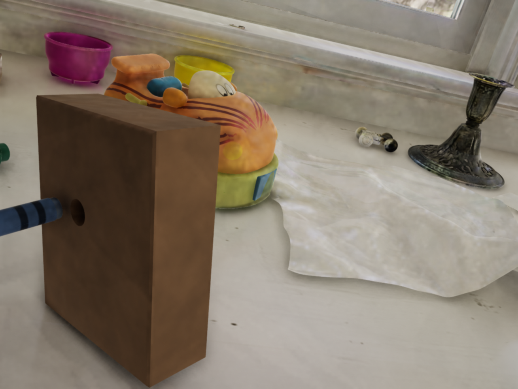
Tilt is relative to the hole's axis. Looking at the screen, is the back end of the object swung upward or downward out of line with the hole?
downward
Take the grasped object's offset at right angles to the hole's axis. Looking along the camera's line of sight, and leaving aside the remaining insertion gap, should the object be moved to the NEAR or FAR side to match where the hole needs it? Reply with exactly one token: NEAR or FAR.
NEAR
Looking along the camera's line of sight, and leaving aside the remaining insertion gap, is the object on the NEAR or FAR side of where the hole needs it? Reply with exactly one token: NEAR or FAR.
FAR
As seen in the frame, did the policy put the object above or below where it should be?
Above
